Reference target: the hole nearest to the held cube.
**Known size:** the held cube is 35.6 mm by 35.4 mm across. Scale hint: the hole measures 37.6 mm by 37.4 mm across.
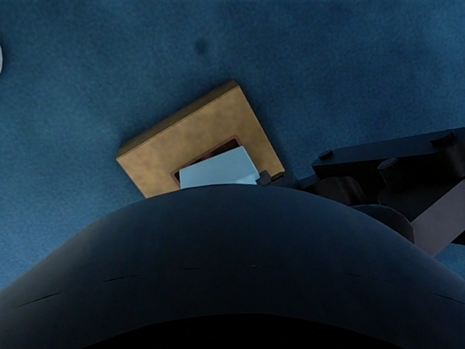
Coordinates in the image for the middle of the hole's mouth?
[221, 183]
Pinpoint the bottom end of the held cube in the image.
[222, 185]
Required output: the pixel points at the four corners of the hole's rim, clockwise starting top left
[173, 174], [234, 137], [266, 191], [209, 224]
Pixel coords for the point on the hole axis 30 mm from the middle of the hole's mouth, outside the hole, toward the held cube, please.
[230, 209]
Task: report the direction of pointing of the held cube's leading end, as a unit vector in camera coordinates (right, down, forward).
[-0.16, -0.39, 0.91]
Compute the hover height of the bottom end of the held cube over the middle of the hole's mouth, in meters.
0.004
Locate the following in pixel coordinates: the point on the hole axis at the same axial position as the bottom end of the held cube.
[222, 185]
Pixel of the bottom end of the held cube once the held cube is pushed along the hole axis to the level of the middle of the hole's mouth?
[221, 182]
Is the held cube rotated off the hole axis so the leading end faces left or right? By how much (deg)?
1 degree right
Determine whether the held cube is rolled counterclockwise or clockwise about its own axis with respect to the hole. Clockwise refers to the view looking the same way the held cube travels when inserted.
clockwise
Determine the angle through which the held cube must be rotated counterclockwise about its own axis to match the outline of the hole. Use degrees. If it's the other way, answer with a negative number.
10
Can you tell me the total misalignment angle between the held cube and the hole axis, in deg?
1
